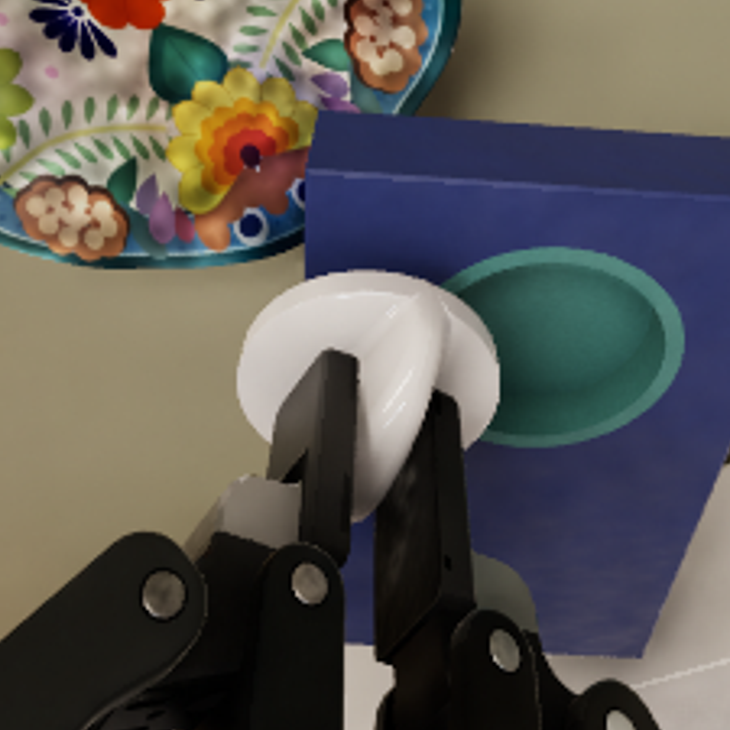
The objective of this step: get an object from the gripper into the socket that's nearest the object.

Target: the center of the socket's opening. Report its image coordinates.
(542, 356)
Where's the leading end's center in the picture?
(369, 369)
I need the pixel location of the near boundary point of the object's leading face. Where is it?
(356, 271)
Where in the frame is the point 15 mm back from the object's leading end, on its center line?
(365, 434)
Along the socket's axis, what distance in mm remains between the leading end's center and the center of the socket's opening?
10.1 mm
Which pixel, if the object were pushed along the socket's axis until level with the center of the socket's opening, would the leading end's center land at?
(372, 330)
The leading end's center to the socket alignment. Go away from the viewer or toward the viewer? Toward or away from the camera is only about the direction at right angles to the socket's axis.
away
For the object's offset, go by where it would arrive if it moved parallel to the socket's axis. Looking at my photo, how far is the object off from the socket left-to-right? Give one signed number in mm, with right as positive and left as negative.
-35.6 mm
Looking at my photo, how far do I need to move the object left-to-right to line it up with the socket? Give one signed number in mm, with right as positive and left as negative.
+35.6 mm
